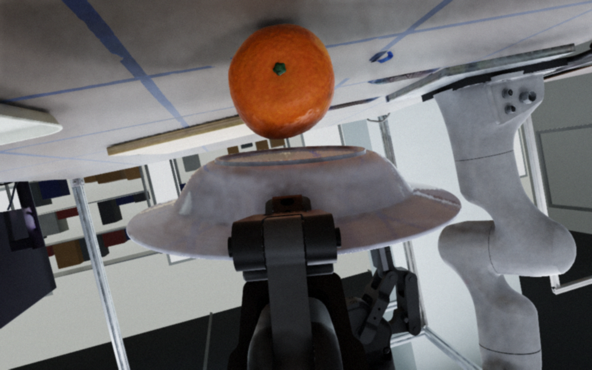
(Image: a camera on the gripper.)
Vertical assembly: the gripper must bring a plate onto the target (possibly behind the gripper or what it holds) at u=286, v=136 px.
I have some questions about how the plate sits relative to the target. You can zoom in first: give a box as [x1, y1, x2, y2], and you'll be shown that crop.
[160, 20, 370, 230]
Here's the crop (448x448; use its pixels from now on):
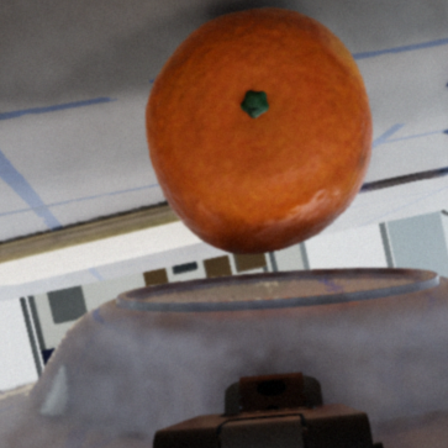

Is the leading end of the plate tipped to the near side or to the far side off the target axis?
near side

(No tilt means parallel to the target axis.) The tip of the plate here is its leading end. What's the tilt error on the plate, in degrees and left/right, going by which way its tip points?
8° right

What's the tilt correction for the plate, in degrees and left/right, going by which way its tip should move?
8° left

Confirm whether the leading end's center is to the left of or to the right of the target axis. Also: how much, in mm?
0.3 mm right

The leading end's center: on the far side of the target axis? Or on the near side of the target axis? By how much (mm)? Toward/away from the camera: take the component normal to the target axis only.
Can't tell exactly from this view: probably between 31.0 mm to the near side and 0.0 mm. I'd look again from closer, or from another side.

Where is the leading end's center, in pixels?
(277, 282)

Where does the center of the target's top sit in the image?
(269, 248)

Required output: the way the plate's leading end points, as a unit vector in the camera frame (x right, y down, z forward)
[-0.07, -0.98, -0.17]

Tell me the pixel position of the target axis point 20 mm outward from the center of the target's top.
(282, 307)

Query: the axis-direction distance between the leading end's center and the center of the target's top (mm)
11.6

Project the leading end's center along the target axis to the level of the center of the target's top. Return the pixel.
(269, 247)
